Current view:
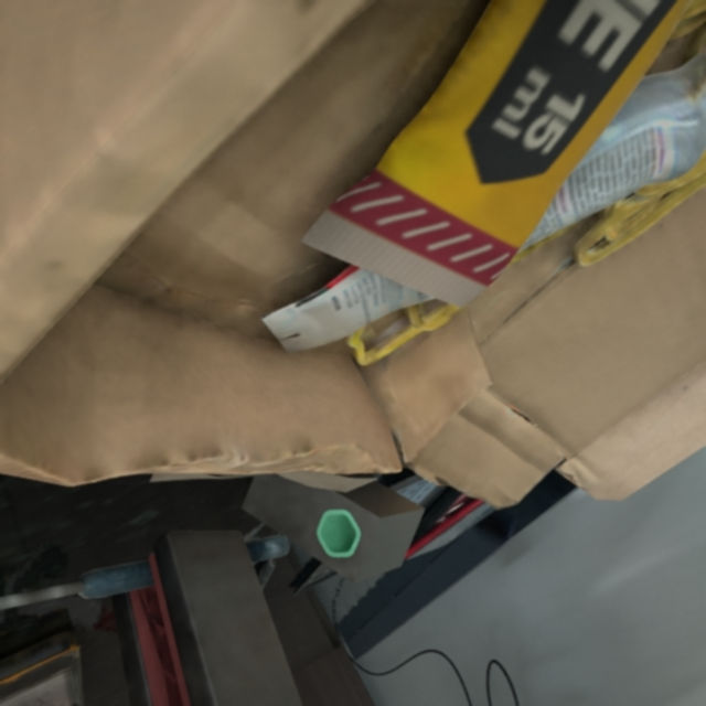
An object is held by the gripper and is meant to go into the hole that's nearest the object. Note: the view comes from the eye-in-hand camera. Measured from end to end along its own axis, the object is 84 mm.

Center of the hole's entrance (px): (338, 533)
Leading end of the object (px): (285, 544)
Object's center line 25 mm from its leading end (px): (203, 561)
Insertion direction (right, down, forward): [0.48, 0.13, 0.87]
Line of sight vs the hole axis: 31 degrees
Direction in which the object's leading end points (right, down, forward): [0.58, 0.10, 0.81]
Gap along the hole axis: 26.0 mm
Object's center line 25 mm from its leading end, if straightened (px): (213, 560)
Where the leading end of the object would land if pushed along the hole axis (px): (340, 532)
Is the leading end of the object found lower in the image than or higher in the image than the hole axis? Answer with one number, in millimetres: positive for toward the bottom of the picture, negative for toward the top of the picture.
-0.1
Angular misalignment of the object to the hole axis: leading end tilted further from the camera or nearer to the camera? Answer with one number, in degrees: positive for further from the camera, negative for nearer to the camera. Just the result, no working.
-6
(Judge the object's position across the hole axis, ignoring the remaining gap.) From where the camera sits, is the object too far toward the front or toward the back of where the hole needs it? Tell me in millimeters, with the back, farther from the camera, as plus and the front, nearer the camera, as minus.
-0.8 mm
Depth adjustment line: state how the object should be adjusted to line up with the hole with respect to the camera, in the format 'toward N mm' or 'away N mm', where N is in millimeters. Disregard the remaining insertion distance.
away 0.8 mm
